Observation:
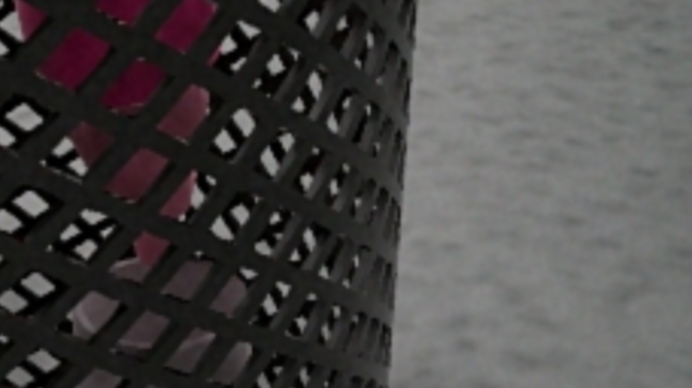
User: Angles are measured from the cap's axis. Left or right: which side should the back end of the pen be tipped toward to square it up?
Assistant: Right
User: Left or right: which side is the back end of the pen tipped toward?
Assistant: Left
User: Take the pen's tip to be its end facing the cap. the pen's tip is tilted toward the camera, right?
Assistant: no
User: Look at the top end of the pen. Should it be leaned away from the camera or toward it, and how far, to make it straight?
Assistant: Away from the camera, 11 degrees
